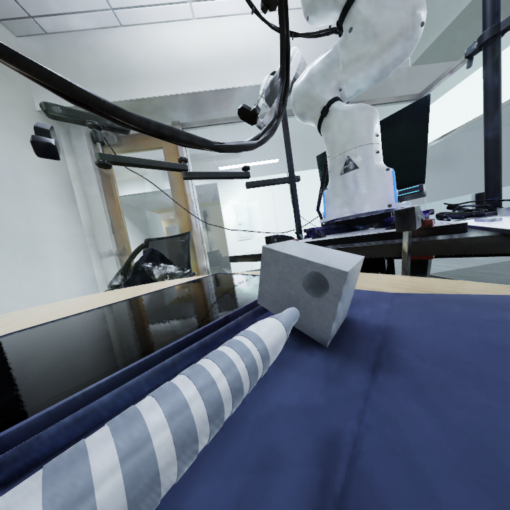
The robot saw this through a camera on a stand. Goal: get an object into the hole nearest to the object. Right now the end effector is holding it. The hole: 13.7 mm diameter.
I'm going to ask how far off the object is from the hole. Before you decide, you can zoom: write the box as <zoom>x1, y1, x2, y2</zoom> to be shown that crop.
<zoom>220, 200, 430, 410</zoom>
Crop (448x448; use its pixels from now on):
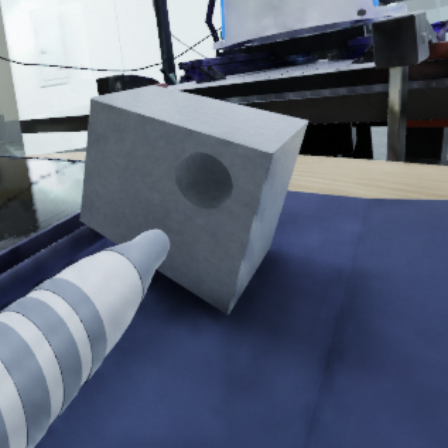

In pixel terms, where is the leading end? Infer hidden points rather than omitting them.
(159, 239)

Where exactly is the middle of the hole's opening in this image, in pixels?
(202, 180)

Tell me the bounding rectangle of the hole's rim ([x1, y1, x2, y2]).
[174, 152, 232, 209]

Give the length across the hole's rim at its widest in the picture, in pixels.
63 px

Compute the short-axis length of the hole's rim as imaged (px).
51 px

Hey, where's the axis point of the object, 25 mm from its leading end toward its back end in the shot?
(62, 328)

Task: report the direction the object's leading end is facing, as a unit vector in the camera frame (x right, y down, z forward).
[0.59, -0.05, 0.81]

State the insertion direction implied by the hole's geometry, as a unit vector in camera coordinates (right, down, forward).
[0.69, -0.17, 0.70]

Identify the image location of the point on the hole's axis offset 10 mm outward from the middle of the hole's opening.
(182, 195)

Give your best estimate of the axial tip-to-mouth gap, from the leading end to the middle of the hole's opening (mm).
29.3 mm

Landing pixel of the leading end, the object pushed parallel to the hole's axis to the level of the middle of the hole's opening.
(227, 182)

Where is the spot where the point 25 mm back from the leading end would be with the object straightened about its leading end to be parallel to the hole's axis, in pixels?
(40, 341)

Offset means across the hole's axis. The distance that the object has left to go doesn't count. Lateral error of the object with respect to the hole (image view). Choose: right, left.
Right

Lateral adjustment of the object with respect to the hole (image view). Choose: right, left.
Left

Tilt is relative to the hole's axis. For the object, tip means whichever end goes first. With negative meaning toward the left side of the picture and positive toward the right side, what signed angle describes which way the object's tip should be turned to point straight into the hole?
+7°

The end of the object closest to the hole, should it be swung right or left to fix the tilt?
It should be swung right.

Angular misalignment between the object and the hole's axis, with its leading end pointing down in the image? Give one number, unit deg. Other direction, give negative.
8

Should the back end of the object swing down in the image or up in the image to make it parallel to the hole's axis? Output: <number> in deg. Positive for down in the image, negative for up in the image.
8
